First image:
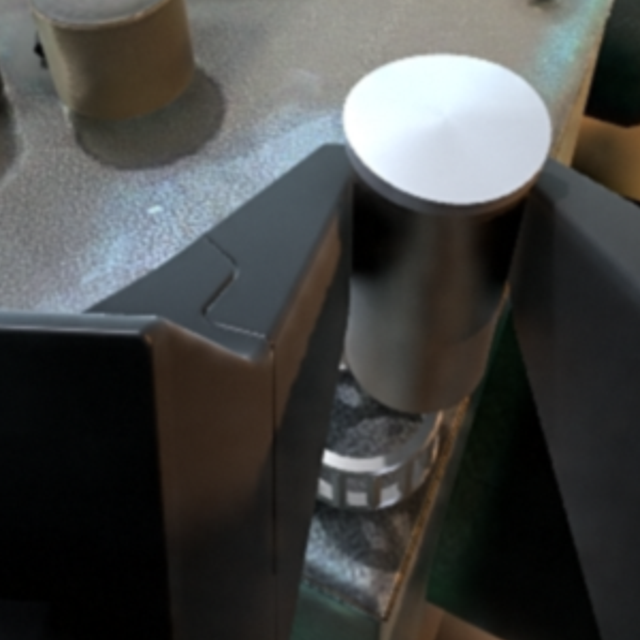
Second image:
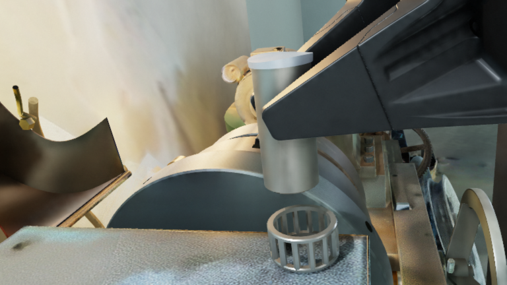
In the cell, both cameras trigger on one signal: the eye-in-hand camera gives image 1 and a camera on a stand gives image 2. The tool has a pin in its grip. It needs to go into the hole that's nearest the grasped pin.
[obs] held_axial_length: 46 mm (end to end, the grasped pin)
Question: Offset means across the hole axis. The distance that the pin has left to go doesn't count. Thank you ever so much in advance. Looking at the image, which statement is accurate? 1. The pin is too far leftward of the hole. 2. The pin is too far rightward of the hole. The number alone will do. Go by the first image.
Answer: 2

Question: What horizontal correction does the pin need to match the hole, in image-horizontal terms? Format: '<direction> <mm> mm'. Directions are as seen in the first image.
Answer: left 7.7 mm

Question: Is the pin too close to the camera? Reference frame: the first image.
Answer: No.
